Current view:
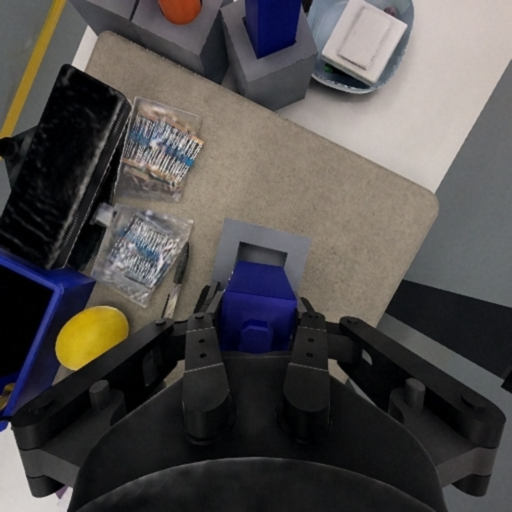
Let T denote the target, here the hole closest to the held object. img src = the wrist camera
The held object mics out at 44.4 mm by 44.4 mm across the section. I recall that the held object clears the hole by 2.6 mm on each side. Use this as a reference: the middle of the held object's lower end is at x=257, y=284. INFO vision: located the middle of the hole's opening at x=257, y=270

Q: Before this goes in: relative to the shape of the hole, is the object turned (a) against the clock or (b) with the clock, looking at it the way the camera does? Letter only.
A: a
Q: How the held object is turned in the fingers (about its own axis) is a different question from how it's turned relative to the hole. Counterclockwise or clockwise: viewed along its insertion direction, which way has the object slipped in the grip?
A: It has slipped clockwise in the grip.
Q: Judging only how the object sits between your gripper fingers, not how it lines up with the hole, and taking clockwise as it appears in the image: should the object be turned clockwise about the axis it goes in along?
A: No
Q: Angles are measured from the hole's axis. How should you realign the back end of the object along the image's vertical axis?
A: Tilt it up
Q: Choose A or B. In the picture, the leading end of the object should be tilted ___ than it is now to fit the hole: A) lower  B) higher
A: A
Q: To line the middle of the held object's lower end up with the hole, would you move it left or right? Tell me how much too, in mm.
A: Right, 1 mm
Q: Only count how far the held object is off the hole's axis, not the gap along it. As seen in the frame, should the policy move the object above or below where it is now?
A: Above
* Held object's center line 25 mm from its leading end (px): x=256, y=294
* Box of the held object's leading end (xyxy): [232, 259, 283, 308]
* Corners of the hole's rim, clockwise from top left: x=239, y=240, x=288, y=252, x=276, y=300, x=228, y=288
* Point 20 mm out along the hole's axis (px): x=257, y=274
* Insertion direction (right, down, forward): [0.02, -0.07, 1.00]
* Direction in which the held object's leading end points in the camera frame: [0.02, -0.21, 0.98]
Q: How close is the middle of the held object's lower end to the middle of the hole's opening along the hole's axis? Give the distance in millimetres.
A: Hard to tell from nearly end-on: about 0 to 19 mm. A look from the side would help.
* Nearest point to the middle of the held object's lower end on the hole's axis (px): x=257, y=271
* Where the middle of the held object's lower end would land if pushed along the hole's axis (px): x=257, y=283
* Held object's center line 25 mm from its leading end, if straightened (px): x=256, y=291
